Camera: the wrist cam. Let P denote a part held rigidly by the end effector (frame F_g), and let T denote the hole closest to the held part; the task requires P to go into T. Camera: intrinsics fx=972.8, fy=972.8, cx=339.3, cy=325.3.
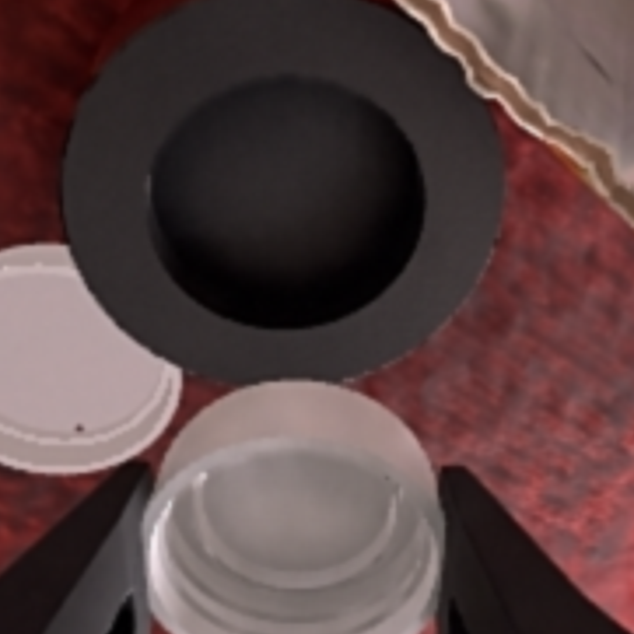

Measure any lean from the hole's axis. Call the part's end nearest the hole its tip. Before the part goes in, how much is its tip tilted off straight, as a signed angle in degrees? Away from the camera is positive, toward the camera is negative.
+5°
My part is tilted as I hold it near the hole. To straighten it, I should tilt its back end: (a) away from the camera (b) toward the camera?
a
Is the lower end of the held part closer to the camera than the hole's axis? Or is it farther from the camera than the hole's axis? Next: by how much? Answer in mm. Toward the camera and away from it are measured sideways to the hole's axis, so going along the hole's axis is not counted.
22.3 mm farther
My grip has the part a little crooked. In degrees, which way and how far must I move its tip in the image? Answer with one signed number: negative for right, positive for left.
4°
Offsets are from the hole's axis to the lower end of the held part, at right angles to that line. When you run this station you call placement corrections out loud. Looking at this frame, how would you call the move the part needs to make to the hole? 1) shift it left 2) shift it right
2
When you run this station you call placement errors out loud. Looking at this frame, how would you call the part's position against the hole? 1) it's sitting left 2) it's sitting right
1
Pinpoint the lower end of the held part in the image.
(297, 491)
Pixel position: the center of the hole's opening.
(287, 212)
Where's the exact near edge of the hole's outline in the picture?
(276, 75)
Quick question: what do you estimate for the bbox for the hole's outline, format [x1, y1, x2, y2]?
[145, 75, 425, 330]
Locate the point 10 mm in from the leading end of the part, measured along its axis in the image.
(295, 545)
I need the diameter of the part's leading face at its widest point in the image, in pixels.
271
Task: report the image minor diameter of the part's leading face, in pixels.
218
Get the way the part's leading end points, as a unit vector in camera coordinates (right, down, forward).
[-0.01, -0.46, 0.89]
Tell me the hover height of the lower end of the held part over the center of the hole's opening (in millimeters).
31.7
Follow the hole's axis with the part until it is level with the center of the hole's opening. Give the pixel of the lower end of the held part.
(286, 348)
